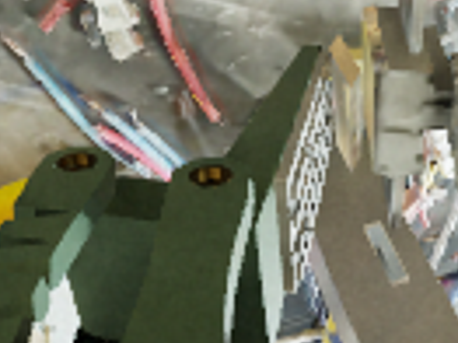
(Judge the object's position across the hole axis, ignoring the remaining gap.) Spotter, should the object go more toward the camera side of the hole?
Yes
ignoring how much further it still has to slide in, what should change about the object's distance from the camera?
make it closer
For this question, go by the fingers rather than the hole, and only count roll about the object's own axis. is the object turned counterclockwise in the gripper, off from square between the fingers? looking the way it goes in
yes
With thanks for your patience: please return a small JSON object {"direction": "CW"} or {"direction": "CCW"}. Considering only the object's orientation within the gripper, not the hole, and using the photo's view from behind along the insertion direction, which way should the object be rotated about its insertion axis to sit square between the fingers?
{"direction": "CW"}
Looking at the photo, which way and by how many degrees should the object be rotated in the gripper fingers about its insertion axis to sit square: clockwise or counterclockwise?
clockwise, 8.8°
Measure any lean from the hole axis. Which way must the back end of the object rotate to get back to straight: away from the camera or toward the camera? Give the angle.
Toward the camera, 5.8°
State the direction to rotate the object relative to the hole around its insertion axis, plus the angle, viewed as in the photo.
counterclockwise, 13.9°
